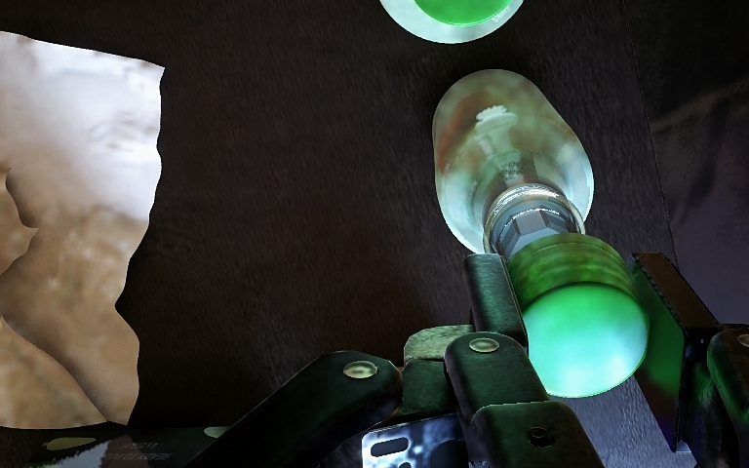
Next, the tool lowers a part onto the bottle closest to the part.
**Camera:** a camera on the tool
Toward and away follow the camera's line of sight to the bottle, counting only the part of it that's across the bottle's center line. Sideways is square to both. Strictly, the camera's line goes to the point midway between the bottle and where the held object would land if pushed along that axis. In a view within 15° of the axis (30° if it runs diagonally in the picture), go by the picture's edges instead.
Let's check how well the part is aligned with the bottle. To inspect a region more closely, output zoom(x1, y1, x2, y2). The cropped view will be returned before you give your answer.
zoom(330, 80, 660, 410)
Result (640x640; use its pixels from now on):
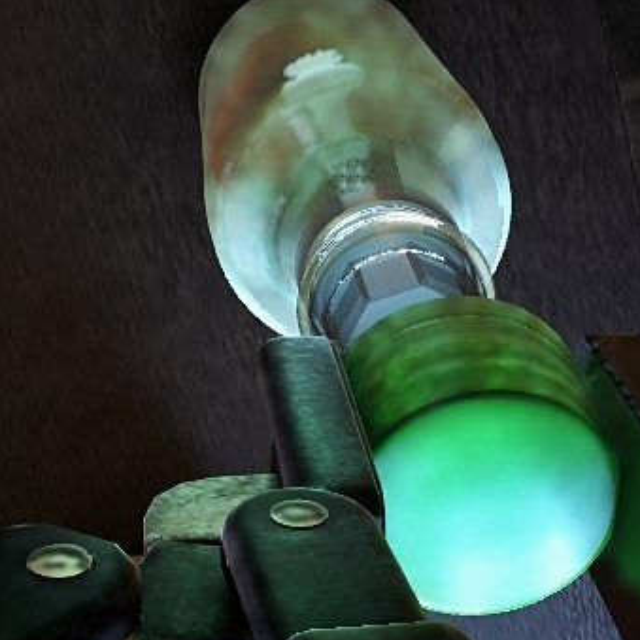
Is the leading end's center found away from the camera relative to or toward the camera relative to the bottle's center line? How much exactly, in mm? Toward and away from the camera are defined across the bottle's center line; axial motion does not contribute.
toward, 7 mm
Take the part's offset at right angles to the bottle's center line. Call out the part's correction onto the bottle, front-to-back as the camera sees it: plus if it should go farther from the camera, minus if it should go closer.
+7 mm
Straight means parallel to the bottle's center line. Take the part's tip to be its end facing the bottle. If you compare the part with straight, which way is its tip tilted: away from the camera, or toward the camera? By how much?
Toward the camera, 10 degrees
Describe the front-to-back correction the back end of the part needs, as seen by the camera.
Leaning toward the camera
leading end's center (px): [450, 406]
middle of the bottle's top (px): [415, 355]
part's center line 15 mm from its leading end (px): [478, 492]
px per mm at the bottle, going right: 8.4
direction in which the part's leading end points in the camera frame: [0.02, -0.48, 0.88]
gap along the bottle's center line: 33 mm
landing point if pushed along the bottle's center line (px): [407, 301]
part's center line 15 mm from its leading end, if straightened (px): [475, 467]
